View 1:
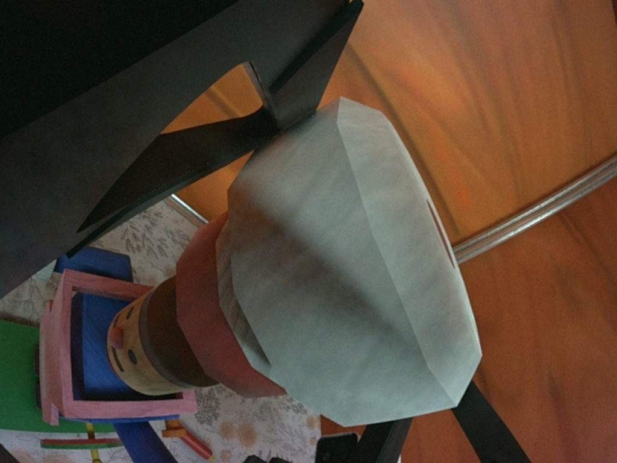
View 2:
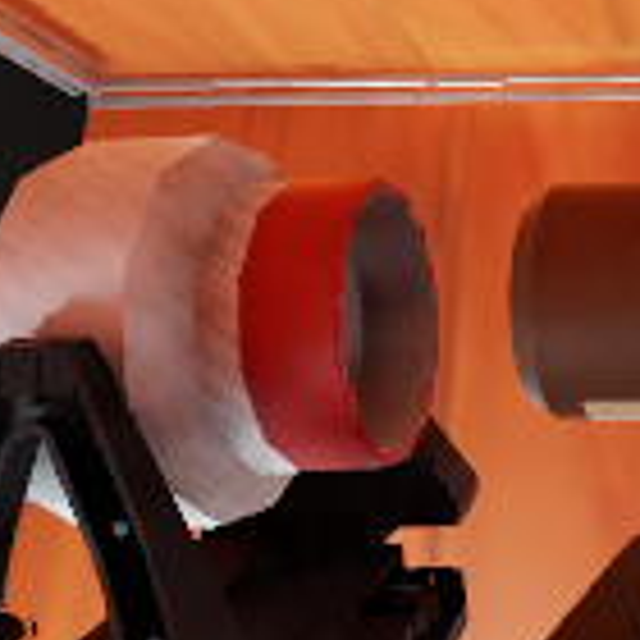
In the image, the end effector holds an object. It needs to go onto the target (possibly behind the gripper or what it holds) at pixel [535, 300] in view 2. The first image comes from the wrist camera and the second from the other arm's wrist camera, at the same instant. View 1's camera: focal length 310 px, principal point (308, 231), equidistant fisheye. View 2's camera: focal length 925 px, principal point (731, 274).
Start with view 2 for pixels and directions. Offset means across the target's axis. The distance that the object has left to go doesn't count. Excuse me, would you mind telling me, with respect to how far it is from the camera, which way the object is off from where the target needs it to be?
Too far from the camera
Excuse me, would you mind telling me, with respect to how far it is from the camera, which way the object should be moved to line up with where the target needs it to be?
Nearer the camera
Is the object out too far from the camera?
Yes
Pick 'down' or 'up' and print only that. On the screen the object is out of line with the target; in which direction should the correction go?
up
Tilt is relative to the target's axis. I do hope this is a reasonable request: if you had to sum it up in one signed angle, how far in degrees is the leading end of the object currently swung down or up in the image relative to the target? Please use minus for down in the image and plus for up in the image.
+3°
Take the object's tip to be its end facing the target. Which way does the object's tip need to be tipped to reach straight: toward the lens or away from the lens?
Toward the lens, by 2°.
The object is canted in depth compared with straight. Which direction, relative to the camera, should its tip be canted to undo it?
Toward the camera
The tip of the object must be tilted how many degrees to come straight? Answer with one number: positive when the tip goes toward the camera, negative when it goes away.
+2°
